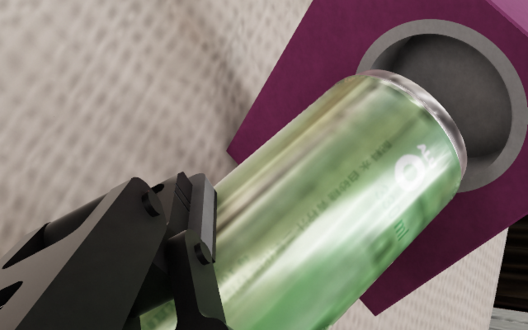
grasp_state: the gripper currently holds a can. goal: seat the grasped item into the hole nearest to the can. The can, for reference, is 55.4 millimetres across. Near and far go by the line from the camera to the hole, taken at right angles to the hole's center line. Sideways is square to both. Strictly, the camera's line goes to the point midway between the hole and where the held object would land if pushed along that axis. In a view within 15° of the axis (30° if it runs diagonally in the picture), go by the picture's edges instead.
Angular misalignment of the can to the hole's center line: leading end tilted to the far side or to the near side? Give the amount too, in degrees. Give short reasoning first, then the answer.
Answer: If it were straight, the can would be seen about 34° from end-on
It's seen about 58° from end-on
Its back end leans 58 - 34 = 24° to the far side, so its leading end points to the near side
So: 24 deg to the near side
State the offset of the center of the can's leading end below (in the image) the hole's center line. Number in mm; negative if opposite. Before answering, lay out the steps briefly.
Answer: Leading end at [404, 129], hole at [430, 111]
Gap along the axis ≈ 20.7 mm
Pushed straight in, it lands at [429, 110]
Its miss has a component of 1.3 px toward the top of the picture
Scale that way ≈ 2.68 px/mm
Offset = 1.3 / 2.68 = 0.5 mm
So: -0.5
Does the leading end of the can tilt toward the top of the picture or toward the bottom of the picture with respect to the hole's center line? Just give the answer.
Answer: up
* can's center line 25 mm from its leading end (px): [356, 173]
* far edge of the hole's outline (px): [380, 148]
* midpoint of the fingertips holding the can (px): [232, 275]
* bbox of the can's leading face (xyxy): [348, 67, 468, 185]
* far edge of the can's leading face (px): [373, 148]
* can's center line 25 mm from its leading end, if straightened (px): [367, 156]
